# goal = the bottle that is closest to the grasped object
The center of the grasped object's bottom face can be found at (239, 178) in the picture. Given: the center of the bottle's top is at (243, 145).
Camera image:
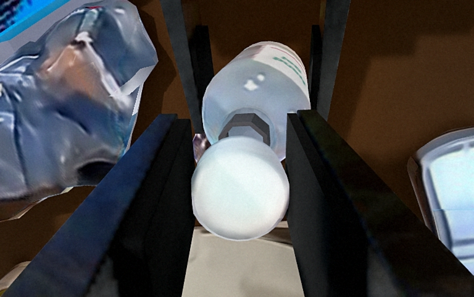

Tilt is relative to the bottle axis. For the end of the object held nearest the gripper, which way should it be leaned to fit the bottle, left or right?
left
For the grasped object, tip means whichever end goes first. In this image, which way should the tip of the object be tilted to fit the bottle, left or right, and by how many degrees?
Right, 5 degrees
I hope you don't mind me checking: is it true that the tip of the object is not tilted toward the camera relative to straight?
Yes
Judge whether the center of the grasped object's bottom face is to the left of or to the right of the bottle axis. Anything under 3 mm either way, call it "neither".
neither
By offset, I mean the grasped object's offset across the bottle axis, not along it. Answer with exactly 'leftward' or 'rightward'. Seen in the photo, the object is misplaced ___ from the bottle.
rightward
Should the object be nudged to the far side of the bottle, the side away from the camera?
Yes
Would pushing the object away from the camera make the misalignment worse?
No
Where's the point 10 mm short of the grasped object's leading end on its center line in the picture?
(239, 193)
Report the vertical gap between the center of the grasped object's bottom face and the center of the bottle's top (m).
0.027 m
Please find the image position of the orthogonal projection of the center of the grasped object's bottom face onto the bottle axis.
(228, 187)
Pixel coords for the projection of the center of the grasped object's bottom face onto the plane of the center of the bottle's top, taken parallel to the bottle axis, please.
(252, 138)
